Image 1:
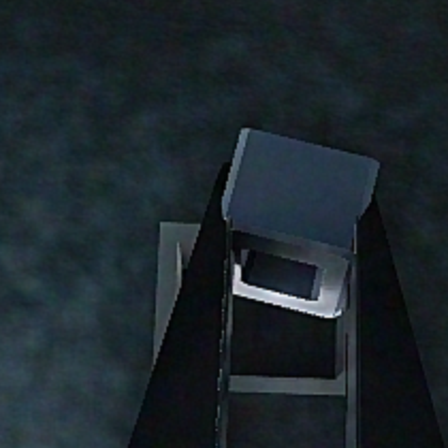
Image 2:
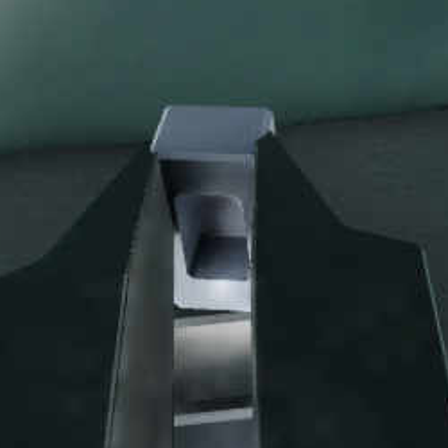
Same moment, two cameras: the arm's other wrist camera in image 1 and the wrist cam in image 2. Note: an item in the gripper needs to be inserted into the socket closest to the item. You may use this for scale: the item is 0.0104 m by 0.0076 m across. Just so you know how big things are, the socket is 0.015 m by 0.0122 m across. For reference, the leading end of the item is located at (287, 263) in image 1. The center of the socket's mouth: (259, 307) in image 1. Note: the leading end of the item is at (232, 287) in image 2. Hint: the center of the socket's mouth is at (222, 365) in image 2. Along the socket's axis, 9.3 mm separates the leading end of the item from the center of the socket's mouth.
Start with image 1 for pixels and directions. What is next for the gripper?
Roll the item 12° counterclockwise, as seen from its tail end. Move the item 2.2 mm left and 1.7 mm down in the image. Then slide it straight in.
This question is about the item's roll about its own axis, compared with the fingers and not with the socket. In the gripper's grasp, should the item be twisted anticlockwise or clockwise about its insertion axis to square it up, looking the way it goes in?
Anticlockwise
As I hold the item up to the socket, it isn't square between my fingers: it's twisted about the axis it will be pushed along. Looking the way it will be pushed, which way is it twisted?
Clockwise
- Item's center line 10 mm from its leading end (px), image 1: (292, 229)
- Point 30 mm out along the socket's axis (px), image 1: (267, 215)
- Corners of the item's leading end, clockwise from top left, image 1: (238, 206), (358, 235), (338, 321), (216, 290)
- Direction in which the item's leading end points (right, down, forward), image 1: [0.00, 0.36, 0.93]
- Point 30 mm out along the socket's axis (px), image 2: (184, 138)
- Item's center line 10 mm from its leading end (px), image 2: (221, 211)
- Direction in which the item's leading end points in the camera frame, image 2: [0.06, 0.77, 0.63]
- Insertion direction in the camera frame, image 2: [0.06, 0.76, 0.65]
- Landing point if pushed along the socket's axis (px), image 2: (242, 350)
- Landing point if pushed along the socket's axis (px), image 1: (284, 288)
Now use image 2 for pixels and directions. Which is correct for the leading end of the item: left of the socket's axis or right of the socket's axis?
Right
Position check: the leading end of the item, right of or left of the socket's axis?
Right
